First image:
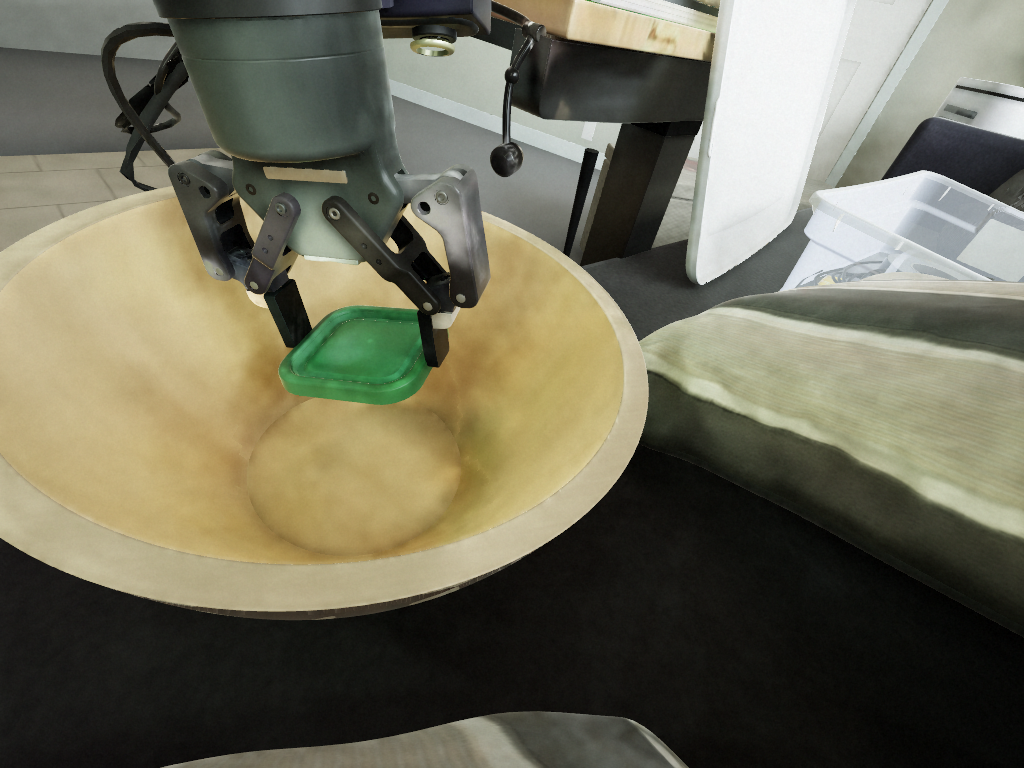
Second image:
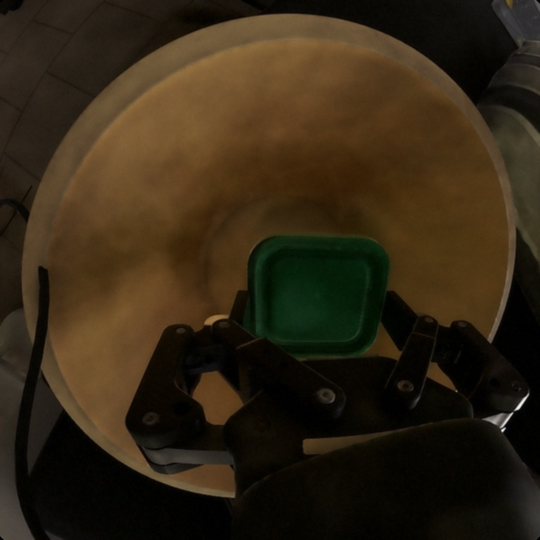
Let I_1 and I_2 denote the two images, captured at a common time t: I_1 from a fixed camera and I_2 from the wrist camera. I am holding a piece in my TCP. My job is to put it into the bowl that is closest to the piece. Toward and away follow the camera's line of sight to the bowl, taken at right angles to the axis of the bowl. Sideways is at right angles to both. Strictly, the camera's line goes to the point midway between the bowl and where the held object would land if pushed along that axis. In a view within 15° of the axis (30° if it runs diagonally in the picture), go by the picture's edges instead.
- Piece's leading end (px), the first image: (370, 355)
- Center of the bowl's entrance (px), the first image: (364, 383)
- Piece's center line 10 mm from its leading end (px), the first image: (366, 341)
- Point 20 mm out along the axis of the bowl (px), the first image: (363, 357)
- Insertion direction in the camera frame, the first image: [-0.18, 0.75, 0.64]
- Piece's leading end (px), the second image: (316, 298)
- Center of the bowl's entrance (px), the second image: (313, 310)
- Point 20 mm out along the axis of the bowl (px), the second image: (323, 323)
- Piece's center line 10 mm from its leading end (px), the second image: (318, 305)
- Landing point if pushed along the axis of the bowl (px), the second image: (311, 291)
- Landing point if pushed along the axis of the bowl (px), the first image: (370, 369)

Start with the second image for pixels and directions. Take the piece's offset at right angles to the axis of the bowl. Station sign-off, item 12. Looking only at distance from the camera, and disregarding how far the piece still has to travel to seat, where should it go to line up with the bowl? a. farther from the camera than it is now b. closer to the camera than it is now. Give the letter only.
a

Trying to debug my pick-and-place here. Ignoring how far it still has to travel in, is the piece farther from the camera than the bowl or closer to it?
Closer

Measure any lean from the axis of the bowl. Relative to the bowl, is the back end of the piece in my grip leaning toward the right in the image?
No

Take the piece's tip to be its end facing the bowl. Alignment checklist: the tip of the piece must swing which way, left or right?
left

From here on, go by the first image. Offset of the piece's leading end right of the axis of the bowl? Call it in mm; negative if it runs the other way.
+4

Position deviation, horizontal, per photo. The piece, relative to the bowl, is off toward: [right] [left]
Right

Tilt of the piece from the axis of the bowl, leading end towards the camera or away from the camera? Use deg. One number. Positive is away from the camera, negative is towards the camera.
-4

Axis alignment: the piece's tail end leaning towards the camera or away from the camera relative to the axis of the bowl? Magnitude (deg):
Away, 4°
